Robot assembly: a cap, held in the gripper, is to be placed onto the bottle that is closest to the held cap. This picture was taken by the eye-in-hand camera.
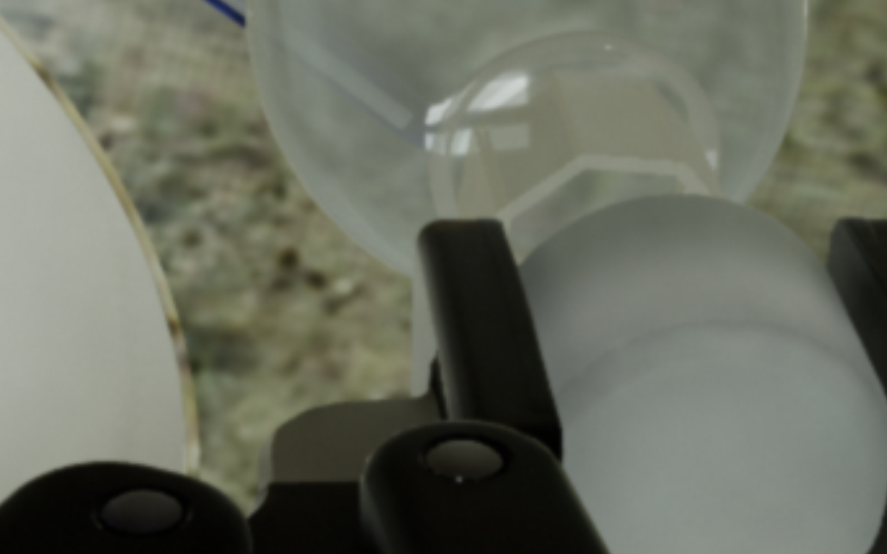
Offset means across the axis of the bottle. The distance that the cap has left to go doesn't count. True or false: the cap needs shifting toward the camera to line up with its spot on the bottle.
False

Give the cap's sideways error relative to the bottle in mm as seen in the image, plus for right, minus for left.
+1.7 mm

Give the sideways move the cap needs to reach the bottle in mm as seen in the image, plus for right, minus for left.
-1.7 mm

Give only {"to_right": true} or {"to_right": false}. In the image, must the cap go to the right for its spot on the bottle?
{"to_right": false}

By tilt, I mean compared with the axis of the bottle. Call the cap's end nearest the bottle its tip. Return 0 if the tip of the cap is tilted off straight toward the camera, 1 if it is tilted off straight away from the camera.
1

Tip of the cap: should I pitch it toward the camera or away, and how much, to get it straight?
Toward, 4°
